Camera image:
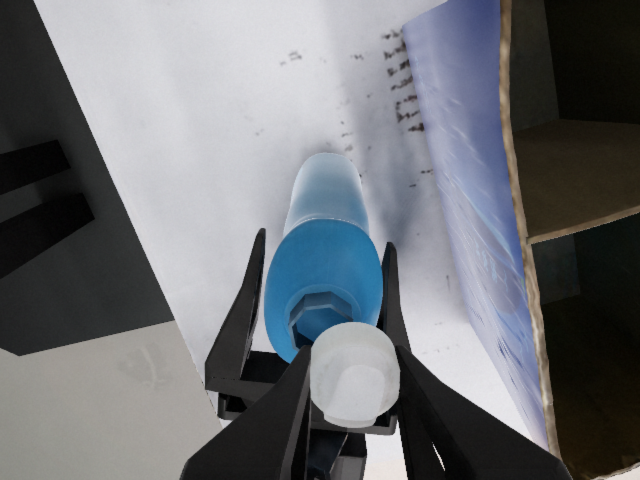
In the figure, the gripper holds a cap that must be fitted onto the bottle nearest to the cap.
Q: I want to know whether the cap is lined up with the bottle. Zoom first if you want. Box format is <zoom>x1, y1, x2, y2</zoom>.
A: <zoom>210, 240, 430, 460</zoom>
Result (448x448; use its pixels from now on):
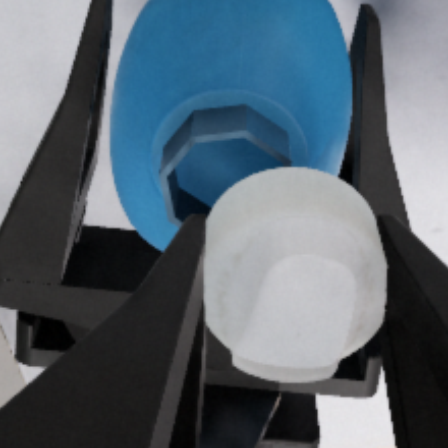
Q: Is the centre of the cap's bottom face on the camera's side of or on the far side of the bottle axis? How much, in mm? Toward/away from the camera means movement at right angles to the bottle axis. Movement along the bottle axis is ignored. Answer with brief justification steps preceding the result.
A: Leading end at (290, 242), bottle at (227, 190)
Gap along the axis ≈ 9.1 mm
Pushed straight on, it lands at (288, 212)
Its miss has a component of 23.0 px away from the camera
Scale that way ≈ 4.5 px/mm
Offset = 23.0 / 4.5 = 5.1 mm
Answer: 5.1 mm to the far side
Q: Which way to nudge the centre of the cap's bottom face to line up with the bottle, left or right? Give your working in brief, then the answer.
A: Leading end at (290, 242), bottle at (227, 190)
Gap along the axis ≈ 9.1 mm
Pushed straight on, it lands at (288, 212)
Its miss has a component of 59.9 px right
Scale that way ≈ 5.29 px/mm
Offset = 59.9 / 5.29 = 11.3 mm
Answer: left
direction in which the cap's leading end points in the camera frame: [0.02, -0.38, 0.93]
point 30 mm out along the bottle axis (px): (224, 297)
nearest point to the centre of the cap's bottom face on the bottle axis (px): (227, 219)
